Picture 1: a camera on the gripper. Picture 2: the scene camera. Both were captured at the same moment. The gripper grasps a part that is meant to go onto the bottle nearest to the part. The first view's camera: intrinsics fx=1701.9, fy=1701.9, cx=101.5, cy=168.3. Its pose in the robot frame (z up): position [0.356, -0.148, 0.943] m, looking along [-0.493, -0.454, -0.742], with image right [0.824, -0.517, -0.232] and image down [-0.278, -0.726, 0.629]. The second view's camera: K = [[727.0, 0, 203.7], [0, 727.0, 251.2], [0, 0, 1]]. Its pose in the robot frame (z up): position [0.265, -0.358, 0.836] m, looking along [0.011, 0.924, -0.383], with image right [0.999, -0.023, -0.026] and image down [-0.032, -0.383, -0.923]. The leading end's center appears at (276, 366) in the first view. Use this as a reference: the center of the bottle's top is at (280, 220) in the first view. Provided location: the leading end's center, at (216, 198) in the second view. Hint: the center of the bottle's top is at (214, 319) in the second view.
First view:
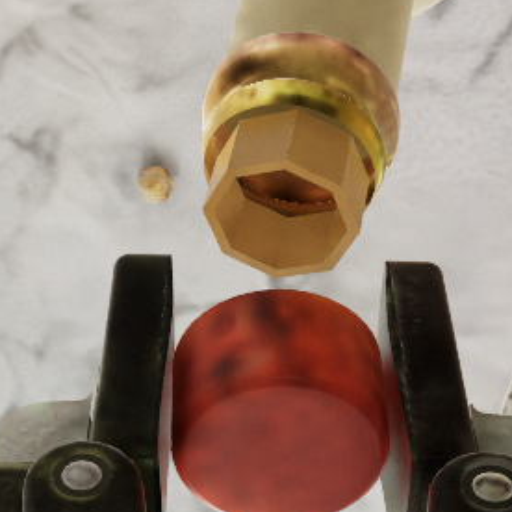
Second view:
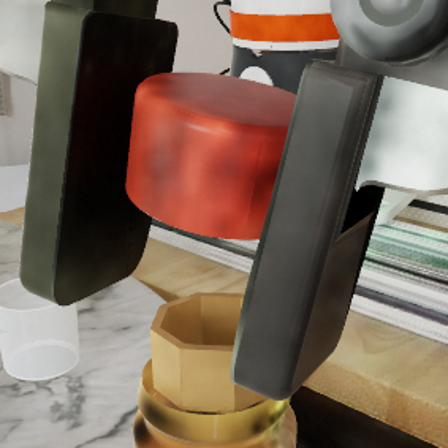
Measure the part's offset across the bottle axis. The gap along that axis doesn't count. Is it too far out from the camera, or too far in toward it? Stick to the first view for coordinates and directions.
Too far out from the camera, 4 mm.

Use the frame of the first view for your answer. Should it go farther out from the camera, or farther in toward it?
Farther in toward the camera, 4 mm.

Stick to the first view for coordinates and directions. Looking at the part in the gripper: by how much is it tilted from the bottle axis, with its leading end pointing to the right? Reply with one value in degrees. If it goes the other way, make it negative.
-11

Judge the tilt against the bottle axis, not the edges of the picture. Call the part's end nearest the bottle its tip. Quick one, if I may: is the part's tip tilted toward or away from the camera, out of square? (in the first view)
Away

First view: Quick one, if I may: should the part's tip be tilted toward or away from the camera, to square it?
Toward

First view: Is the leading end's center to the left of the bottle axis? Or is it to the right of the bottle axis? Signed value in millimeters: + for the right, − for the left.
3
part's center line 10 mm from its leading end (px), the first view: (280, 430)
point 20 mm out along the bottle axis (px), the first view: (253, 333)
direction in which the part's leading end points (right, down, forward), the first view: [0.03, -0.62, 0.78]
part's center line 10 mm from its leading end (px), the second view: (229, 126)
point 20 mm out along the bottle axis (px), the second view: (211, 192)
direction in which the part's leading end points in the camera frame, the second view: [-0.17, 0.88, 0.44]
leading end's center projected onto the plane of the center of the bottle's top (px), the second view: (218, 335)
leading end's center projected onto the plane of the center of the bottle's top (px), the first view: (302, 248)
